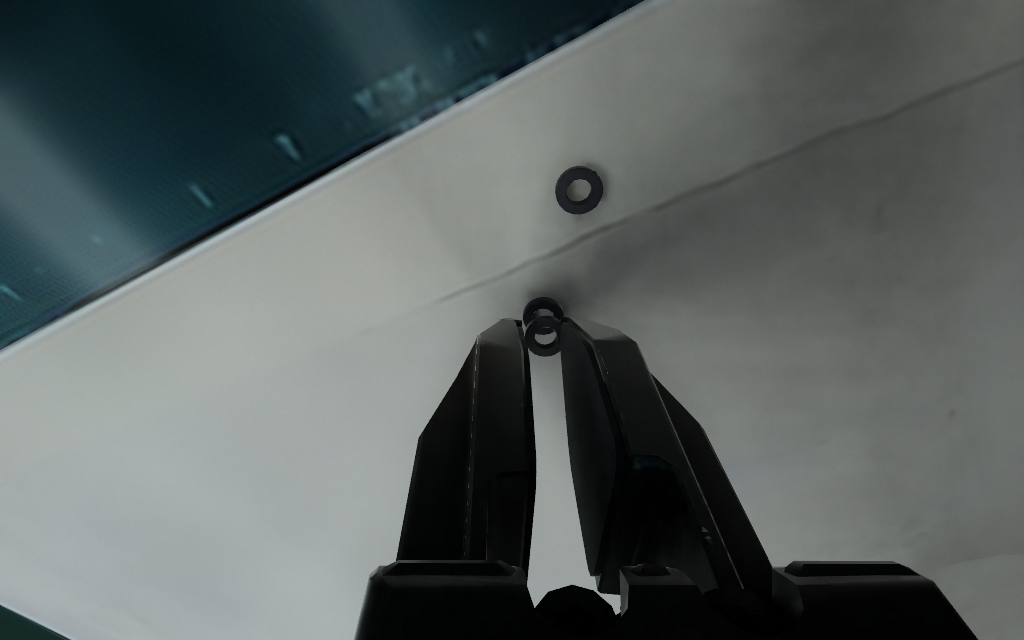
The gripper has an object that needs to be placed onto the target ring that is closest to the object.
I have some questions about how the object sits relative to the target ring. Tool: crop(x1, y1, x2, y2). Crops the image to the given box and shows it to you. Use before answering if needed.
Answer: crop(510, 250, 610, 350)
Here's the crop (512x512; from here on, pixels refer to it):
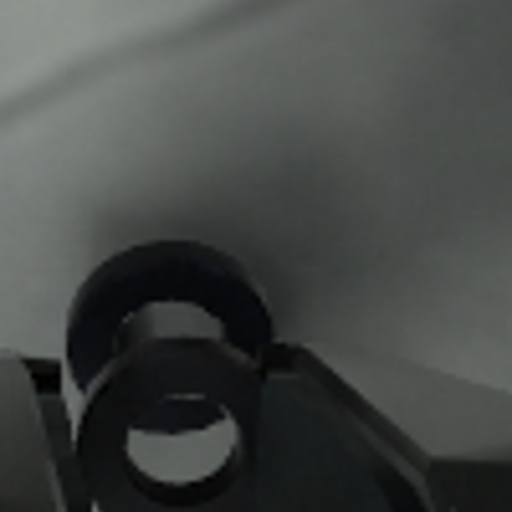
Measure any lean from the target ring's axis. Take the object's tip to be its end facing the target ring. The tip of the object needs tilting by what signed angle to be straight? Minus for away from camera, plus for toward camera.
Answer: +11°
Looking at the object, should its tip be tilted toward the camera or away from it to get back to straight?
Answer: toward
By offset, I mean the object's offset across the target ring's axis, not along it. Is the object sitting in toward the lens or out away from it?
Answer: out
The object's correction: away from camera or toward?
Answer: Toward the camera.
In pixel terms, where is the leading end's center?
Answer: [180, 432]
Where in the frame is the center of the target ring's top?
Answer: [170, 351]
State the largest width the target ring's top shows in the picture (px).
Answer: 210
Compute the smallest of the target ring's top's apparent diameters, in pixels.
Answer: 176
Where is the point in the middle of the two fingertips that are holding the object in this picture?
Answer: [179, 395]
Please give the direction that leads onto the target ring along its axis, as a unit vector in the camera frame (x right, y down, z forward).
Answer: [0.00, -0.53, 0.85]
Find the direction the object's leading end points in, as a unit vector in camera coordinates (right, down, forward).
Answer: [-0.01, -0.37, 0.93]
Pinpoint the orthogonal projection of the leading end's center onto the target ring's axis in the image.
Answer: [175, 393]
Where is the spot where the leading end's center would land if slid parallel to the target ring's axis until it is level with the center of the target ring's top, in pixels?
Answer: [175, 389]
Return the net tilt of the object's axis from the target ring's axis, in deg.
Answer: 11
